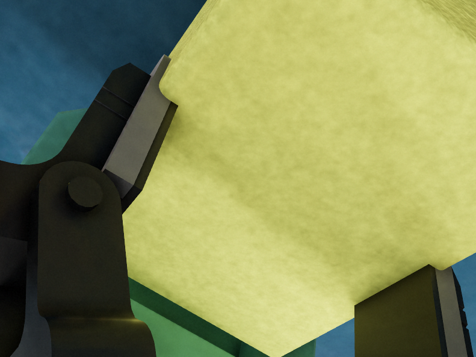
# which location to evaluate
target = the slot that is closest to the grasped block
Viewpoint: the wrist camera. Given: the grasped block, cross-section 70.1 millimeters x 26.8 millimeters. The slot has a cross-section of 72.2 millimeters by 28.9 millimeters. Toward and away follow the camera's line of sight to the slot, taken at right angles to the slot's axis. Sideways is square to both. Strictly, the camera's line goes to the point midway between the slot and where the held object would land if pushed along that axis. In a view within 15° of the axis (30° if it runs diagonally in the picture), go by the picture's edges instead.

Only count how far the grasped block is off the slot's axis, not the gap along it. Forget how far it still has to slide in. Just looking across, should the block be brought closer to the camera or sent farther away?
closer
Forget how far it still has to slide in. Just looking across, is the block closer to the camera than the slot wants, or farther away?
farther away
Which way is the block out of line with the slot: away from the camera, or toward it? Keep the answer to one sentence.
It is out of line away from the camera.
